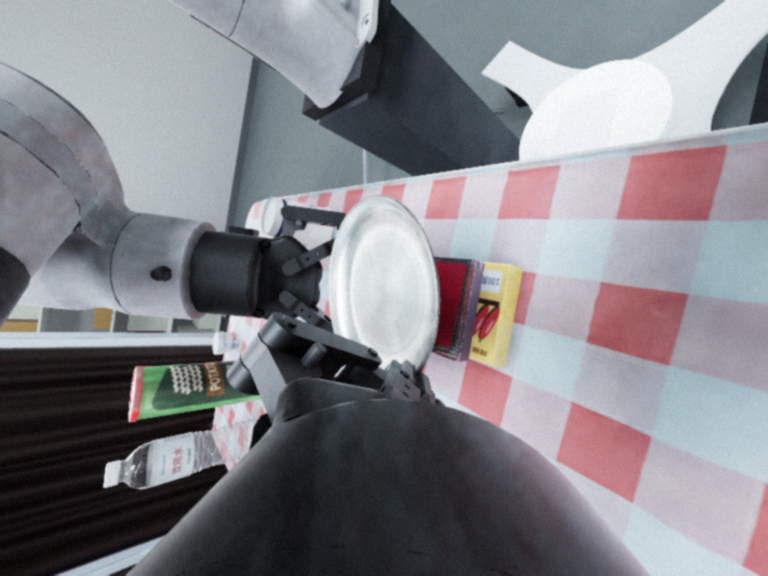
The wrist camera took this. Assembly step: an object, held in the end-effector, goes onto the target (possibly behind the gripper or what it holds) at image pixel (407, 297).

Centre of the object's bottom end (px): (385, 293)
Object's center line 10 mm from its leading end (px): (374, 294)
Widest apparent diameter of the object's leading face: 139 px
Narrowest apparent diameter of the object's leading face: 82 px
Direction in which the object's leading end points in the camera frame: [0.82, -0.03, 0.57]
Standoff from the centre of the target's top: 46.3 mm
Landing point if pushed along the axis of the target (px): (424, 298)
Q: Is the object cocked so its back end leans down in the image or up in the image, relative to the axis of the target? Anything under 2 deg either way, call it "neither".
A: Down
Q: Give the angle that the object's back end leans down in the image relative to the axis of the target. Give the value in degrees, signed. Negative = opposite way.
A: 8
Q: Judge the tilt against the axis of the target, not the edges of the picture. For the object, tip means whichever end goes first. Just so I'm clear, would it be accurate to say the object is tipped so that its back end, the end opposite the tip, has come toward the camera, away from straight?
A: No
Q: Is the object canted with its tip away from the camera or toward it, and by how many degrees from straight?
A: Tip toward the camera, 7°
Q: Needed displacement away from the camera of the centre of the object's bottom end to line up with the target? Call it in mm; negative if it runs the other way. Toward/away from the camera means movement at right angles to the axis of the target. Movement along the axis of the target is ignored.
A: 19.3
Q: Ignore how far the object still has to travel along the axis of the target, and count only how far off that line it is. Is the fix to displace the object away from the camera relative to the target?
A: Yes
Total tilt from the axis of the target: 11 deg
